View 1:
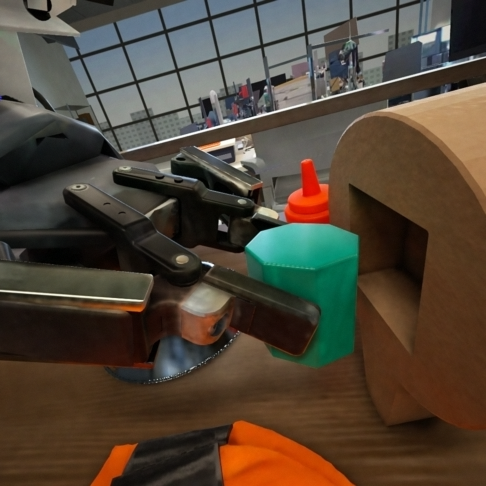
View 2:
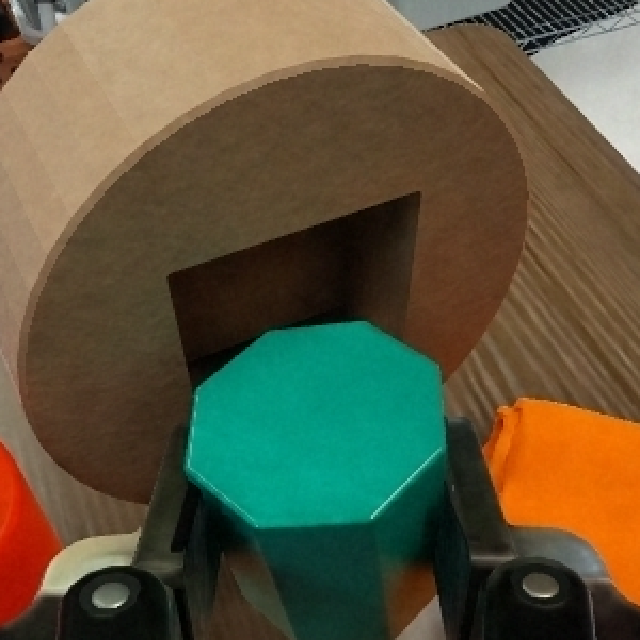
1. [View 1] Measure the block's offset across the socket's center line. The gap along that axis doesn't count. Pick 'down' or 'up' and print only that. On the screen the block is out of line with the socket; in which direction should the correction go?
up

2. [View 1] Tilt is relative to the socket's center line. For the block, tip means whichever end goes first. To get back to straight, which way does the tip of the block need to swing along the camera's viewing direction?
Away from the camera

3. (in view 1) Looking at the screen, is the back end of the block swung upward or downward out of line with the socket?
upward

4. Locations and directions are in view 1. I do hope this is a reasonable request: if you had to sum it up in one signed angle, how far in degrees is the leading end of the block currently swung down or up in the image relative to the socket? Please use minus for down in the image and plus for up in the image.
-19.9°

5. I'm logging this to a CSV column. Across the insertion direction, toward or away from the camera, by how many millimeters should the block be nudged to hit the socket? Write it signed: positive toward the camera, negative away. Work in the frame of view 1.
7

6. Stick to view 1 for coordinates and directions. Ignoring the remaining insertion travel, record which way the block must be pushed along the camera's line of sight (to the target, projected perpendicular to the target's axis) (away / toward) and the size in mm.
Toward, 7 mm

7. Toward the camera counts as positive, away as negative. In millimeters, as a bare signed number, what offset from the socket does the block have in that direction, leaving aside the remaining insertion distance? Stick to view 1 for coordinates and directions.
-7
